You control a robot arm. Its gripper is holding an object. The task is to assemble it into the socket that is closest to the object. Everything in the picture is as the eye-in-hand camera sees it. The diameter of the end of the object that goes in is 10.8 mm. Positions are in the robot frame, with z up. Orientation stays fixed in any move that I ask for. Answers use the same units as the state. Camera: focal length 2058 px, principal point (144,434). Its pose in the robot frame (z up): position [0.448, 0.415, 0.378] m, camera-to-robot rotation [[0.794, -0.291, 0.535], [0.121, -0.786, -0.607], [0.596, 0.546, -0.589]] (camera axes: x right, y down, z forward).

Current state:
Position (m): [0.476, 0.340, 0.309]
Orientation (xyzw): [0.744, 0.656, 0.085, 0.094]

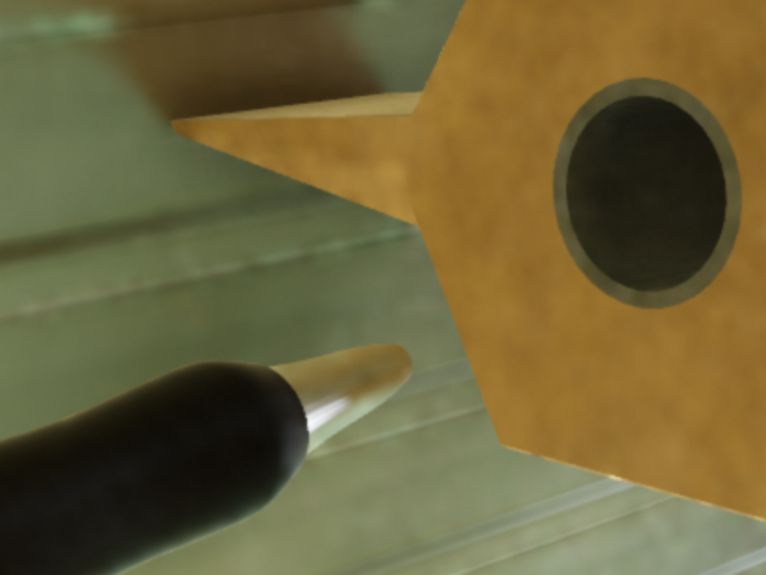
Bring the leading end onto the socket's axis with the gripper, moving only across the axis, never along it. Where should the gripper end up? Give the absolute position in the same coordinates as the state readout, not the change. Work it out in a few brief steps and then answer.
Now at [0.476, 0.340, 0.309]
Move by [0.002, 0.013, 0.003]
x: 0.476 + 0.002 = 0.478
y: 0.340 + 0.013 = 0.353
z: 0.309 + 0.003 = 0.312
Answer: [0.478, 0.353, 0.312]
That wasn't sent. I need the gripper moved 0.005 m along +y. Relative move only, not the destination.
[0.000, 0.005, 0.000]
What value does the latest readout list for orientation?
[0.744, 0.656, 0.085, 0.094]
